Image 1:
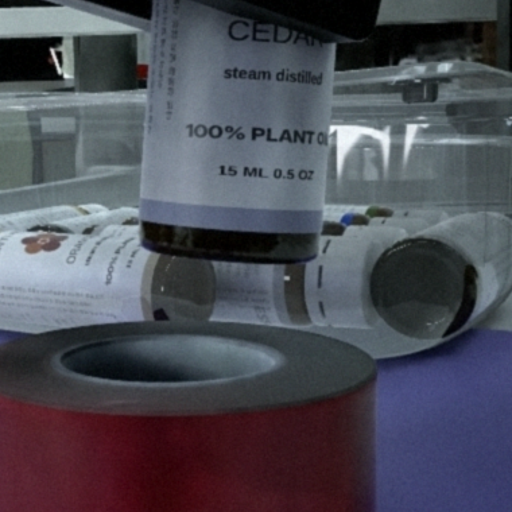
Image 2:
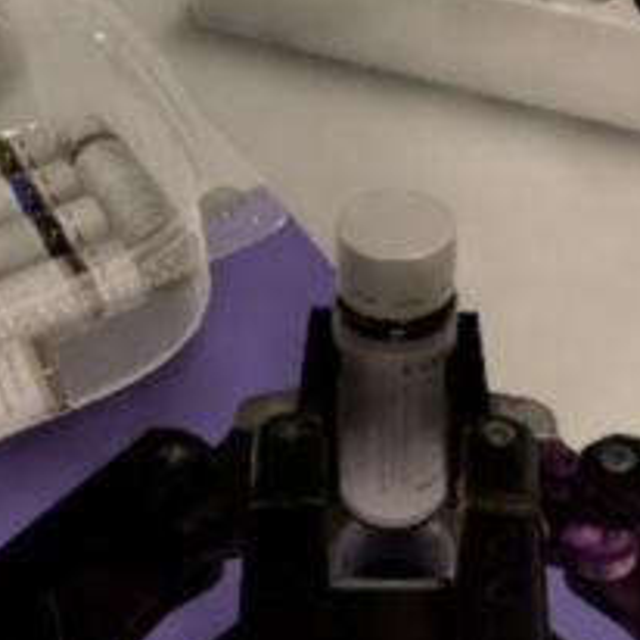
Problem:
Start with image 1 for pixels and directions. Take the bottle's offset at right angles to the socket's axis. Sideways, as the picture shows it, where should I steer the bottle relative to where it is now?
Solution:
Further left
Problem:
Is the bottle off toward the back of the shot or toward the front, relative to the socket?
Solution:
Toward the back
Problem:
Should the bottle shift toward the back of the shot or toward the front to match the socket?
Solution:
Toward the front
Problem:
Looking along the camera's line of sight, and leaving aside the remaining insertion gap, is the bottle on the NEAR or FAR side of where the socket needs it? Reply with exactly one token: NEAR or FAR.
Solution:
FAR
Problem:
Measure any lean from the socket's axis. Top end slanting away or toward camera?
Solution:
away
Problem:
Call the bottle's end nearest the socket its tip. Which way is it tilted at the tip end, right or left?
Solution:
left
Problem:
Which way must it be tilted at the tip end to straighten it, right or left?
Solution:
right
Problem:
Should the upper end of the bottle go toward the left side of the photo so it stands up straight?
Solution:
Yes
